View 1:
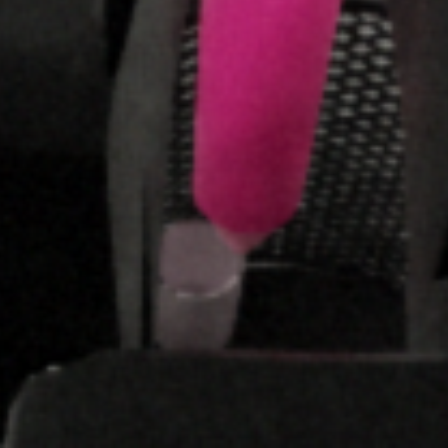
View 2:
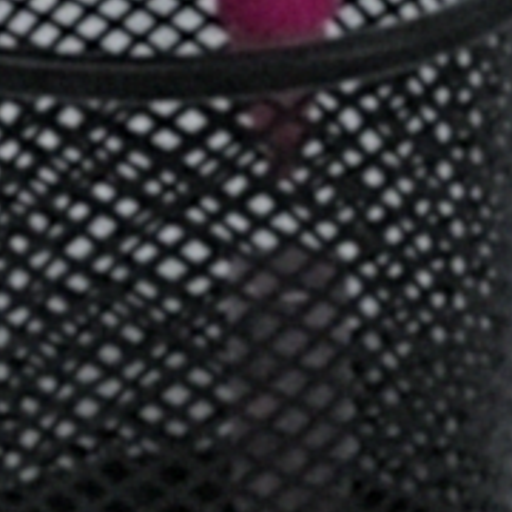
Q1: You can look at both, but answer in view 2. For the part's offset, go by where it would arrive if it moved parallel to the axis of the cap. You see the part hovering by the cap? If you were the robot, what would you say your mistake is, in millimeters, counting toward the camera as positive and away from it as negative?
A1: +7.9 mm
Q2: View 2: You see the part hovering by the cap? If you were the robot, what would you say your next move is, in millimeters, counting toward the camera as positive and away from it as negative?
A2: -7.9 mm
